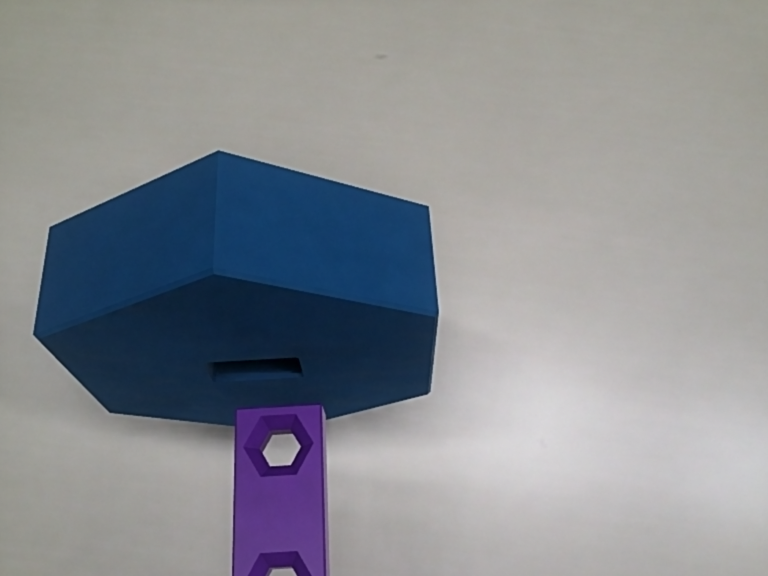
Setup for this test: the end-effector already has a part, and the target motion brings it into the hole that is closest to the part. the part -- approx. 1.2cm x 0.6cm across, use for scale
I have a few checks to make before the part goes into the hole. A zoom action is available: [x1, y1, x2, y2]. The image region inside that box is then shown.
[130, 226, 480, 576]
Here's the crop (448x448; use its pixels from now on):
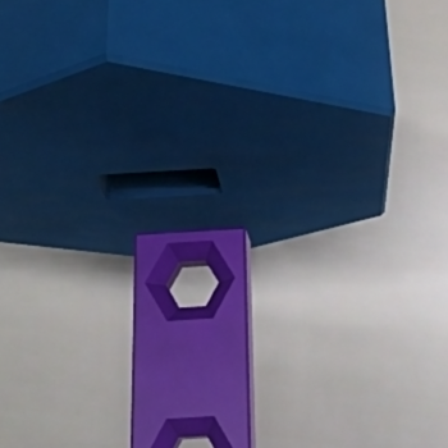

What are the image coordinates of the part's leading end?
(193, 236)

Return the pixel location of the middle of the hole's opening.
(159, 184)

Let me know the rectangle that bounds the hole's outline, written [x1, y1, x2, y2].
[92, 168, 222, 200]

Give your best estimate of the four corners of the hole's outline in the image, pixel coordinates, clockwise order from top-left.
(92, 175), (215, 168), (222, 193), (106, 200)

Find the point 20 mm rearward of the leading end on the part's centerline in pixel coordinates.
(194, 427)

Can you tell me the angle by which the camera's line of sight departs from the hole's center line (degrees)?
68.4°

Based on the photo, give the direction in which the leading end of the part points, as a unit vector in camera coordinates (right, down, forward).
[-0.05, -0.91, 0.40]

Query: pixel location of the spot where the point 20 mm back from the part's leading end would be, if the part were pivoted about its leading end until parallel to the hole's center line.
(193, 425)

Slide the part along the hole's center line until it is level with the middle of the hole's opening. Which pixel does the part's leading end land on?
(193, 163)

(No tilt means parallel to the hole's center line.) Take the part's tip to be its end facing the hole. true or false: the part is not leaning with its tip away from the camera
true

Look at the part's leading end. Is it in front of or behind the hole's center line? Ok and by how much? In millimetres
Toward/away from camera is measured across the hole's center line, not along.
In front, 7 mm

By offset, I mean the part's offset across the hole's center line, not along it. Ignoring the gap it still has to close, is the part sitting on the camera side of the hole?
Yes
